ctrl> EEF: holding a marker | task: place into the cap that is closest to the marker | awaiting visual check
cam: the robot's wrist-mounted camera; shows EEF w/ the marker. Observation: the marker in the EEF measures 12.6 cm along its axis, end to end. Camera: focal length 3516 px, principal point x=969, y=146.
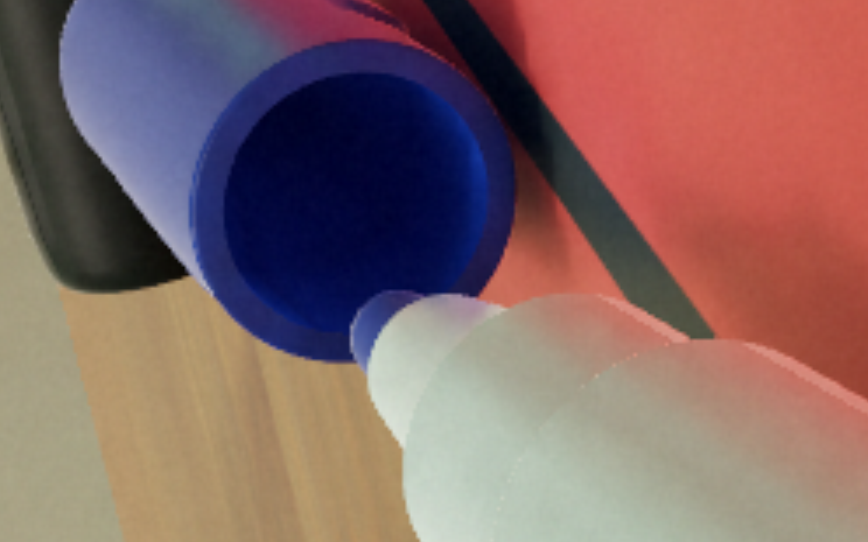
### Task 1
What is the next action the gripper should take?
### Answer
Swing the marker's back end 5° left, pivoting on its leading end. Move the marker 3 mm right. Then guide it straight in.
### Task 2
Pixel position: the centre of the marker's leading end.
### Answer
x=387, y=329
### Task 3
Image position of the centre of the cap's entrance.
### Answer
x=357, y=203
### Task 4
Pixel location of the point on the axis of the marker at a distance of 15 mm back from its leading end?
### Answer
x=527, y=429
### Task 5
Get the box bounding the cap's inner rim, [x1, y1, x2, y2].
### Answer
[224, 72, 487, 334]
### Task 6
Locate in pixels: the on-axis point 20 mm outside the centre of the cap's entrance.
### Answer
x=489, y=322
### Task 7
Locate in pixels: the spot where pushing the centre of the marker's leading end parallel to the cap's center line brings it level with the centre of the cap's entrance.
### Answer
x=292, y=235
